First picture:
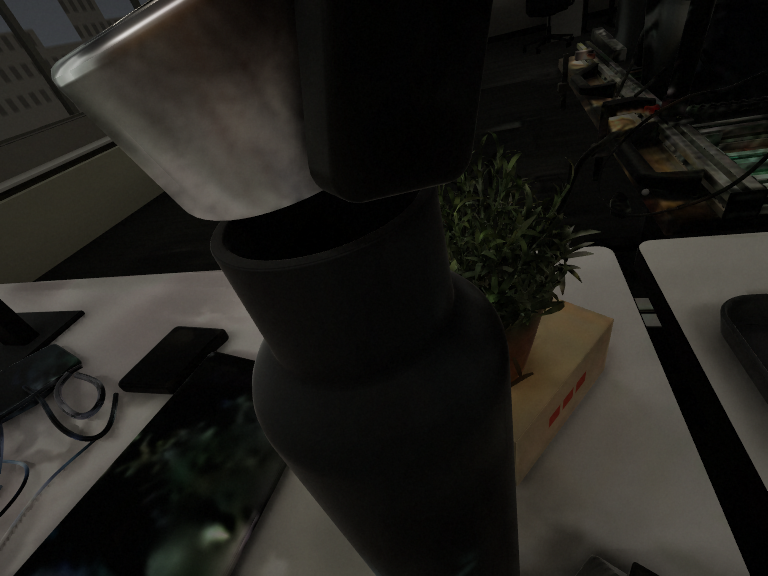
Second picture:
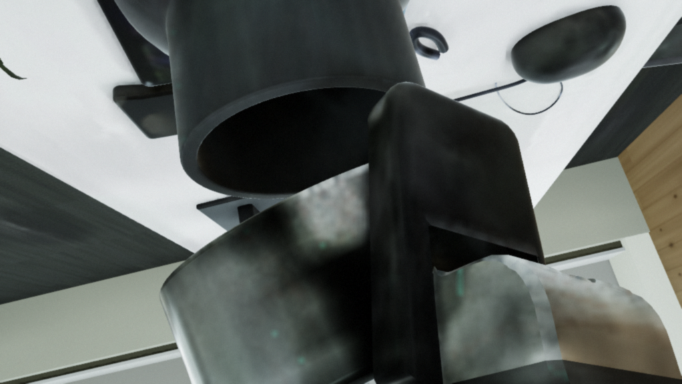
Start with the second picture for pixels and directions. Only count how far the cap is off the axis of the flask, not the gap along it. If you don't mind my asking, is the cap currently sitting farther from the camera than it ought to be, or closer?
closer

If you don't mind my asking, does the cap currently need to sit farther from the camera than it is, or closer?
farther

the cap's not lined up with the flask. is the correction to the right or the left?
to the right

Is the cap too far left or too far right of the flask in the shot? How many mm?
Left, 1.3 mm

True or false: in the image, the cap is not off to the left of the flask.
False

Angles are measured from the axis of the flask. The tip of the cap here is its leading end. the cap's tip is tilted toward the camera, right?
yes

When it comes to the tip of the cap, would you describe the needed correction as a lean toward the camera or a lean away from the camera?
Away

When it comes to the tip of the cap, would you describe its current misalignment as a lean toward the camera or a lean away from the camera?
Toward

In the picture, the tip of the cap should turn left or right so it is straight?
right
